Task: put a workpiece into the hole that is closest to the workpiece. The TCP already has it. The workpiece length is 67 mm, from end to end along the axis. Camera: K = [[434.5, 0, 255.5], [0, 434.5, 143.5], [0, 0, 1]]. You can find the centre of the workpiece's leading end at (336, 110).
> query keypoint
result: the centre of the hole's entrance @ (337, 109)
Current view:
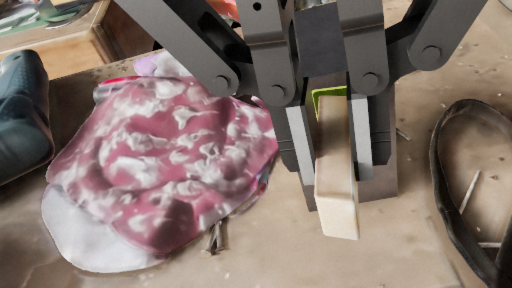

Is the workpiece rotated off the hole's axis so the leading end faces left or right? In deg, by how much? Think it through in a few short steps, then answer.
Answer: Leading end at (336, 110)
50 mm back along its center line: (335, 186)
If it were straight, that would be at (358, 198)
The difference has a component of 19.7 px left
At about 2.7 px/mm, that's 19.7 / 2.7 = 7.3 mm
Its tail end leans asin(7.3 / 50) = 8° that way, so its leading end points right
Answer: Right, 8°

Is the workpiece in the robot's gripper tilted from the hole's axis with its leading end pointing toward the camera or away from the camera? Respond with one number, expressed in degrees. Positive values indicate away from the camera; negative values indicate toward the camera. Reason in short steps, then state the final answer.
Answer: Leading end at (336, 110)
50 mm back along its center line: (335, 186)
If it were straight, that would be at (358, 198)
The difference has a component of 13.8 px toward the camera
At about 1.58 px/mm, that's 13.8 / 1.58 = 8.7 mm
Its tail end leans asin(8.7 / 50) = 10° that way, so its leading end points away from the camera
Answer: 10
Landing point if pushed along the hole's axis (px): (335, 106)
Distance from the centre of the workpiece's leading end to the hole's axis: 2.1 mm
